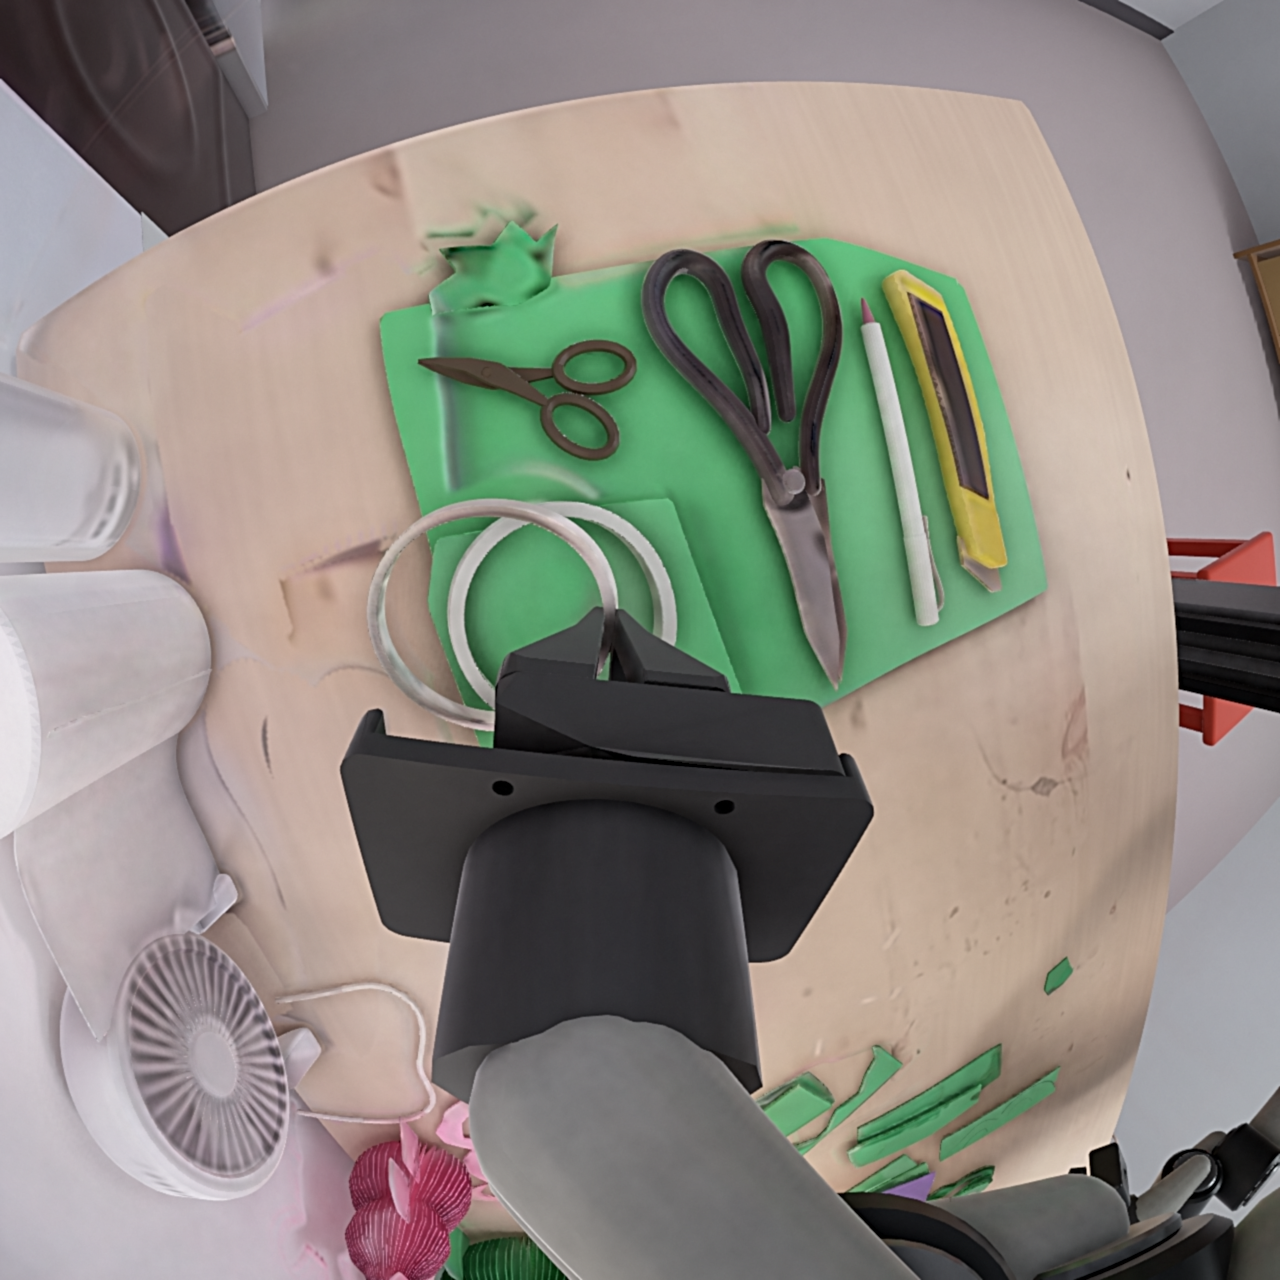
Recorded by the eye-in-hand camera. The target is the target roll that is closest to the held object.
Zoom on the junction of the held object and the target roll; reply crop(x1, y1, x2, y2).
crop(140, 290, 830, 980)
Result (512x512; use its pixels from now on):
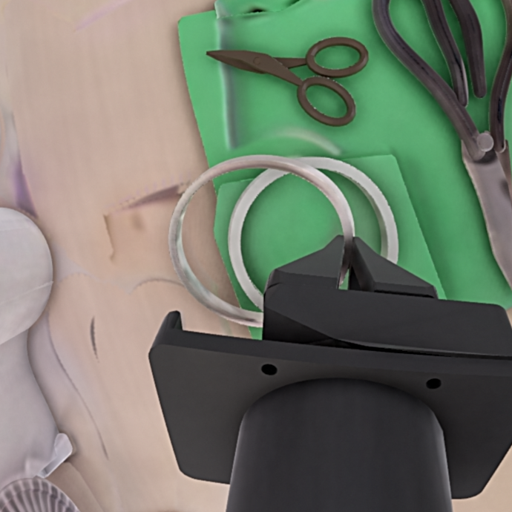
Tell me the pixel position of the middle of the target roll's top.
(315, 244)
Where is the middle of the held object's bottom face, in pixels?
(260, 240)
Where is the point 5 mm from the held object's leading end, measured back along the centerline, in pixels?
(258, 244)
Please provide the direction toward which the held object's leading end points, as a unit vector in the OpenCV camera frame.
[-0.02, -0.42, 0.91]
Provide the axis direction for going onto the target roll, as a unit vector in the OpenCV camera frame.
[-0.19, -0.12, 0.97]
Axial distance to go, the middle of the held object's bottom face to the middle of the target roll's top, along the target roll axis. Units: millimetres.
Unclear when looking along the axis: about 0 to 24 mm. A side view would settle it.
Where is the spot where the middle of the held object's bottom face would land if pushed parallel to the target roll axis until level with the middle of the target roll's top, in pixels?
(262, 237)
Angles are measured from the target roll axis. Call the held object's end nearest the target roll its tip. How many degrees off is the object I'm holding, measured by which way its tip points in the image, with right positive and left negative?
10°
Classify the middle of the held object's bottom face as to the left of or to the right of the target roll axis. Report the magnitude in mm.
left, 26.6 mm
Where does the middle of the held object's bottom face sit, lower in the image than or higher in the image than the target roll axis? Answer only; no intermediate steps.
higher
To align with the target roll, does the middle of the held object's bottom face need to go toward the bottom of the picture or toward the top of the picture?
down
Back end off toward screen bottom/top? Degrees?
Toward screen bottom, 18°
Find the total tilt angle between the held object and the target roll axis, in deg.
20°
